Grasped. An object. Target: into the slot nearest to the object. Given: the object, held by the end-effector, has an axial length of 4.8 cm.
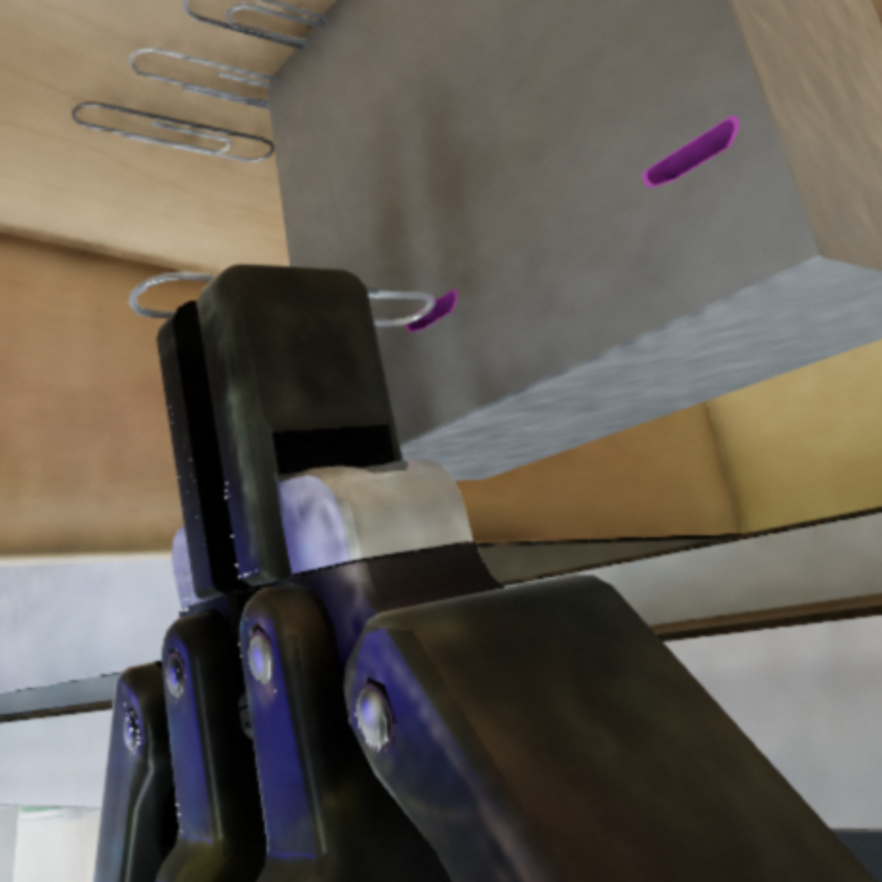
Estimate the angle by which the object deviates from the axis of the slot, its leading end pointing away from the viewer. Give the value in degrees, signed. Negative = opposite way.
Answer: 1
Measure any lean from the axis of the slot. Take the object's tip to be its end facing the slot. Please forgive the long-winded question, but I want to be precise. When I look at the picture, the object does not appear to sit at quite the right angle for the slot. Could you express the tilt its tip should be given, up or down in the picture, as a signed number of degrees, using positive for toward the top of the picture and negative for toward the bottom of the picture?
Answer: -3°
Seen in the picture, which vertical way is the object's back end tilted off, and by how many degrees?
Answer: Down, 3°
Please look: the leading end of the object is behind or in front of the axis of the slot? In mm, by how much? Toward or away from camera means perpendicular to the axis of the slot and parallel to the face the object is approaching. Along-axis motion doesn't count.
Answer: In front, 0.4 mm
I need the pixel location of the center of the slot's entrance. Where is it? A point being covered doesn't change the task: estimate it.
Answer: (431, 313)
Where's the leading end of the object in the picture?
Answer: (429, 310)
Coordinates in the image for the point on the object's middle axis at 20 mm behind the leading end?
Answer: (319, 306)
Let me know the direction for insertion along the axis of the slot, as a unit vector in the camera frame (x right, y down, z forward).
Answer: [0.83, 0.08, 0.55]
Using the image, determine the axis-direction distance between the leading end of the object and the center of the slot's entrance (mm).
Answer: 0.8 mm
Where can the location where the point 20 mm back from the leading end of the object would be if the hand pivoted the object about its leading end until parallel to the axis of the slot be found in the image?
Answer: (318, 298)
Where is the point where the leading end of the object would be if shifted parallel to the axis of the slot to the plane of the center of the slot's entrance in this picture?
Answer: (433, 311)
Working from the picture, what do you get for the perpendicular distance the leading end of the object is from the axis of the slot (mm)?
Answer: 0.6 mm
